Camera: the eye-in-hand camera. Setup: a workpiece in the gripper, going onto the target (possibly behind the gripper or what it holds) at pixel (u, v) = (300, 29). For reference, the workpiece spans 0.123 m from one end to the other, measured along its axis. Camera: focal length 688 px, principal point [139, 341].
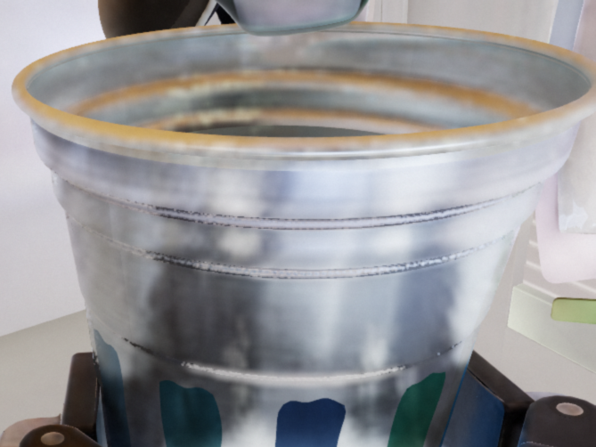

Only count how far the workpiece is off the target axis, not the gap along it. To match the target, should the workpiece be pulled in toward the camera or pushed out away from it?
Pulled in

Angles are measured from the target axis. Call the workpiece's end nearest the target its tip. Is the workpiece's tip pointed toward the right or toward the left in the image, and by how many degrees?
Toward the right, 6°

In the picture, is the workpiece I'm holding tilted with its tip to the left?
No

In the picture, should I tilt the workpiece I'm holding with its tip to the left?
Yes

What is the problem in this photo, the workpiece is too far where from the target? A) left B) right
A

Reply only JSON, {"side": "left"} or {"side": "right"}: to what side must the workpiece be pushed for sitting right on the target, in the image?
{"side": "right"}
